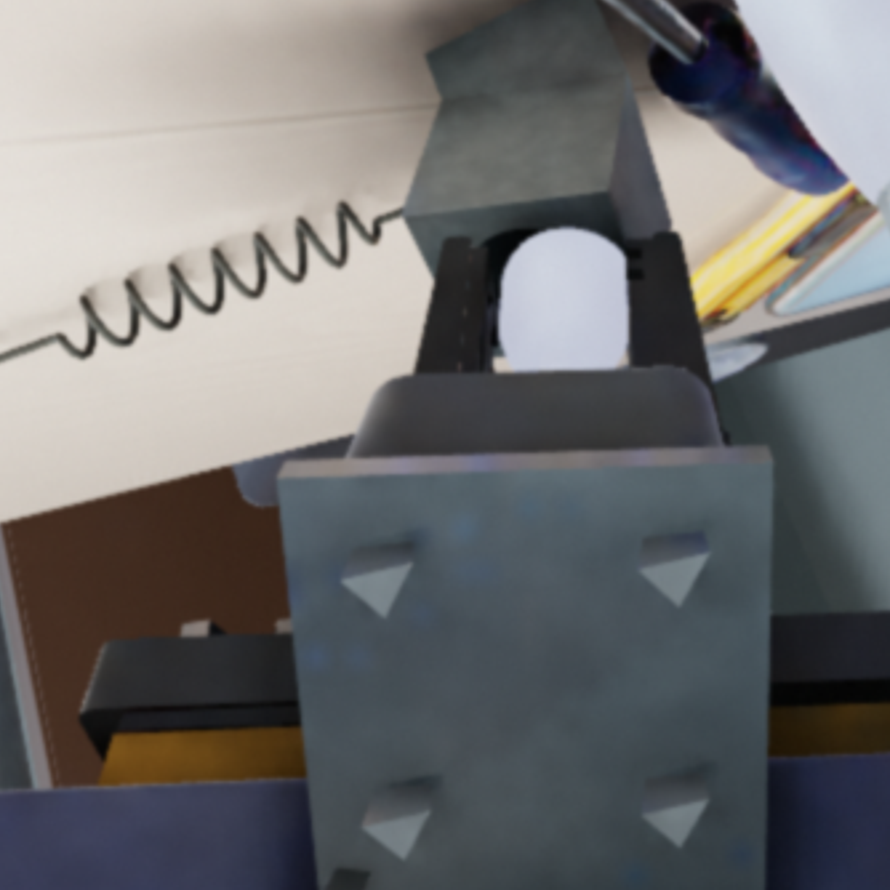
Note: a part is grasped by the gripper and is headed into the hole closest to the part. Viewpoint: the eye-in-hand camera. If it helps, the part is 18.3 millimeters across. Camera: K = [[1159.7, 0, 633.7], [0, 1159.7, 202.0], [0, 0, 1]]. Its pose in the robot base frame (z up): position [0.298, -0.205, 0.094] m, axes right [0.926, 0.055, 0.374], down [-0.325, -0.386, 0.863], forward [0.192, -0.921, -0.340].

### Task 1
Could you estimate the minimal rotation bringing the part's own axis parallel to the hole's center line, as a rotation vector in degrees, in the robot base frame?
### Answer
[7, -3, 6]
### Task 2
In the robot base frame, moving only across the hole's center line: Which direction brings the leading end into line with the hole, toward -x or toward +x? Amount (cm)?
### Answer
0.5 cm -x
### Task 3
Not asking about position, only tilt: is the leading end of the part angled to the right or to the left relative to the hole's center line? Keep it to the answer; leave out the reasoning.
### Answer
left
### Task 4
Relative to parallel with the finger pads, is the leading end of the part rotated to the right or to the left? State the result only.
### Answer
right
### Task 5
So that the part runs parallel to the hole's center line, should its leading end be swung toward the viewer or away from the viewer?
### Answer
toward
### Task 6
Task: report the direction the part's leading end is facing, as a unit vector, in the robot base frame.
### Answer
[0.35, -0.56, -0.75]
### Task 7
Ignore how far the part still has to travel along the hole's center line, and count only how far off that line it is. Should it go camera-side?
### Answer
No.
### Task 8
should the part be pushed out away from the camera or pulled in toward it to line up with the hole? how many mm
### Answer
pushed out away from the camera, 3 mm
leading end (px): (569, 280)
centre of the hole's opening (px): (536, 277)
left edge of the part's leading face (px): (503, 269)
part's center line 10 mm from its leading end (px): (564, 326)
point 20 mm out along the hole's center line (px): (512, 387)
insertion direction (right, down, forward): [0.09, -0.66, 0.75]
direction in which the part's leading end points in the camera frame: [0.01, -0.55, 0.84]
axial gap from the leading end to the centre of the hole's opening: 0.3 cm
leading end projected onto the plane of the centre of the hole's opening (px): (571, 267)
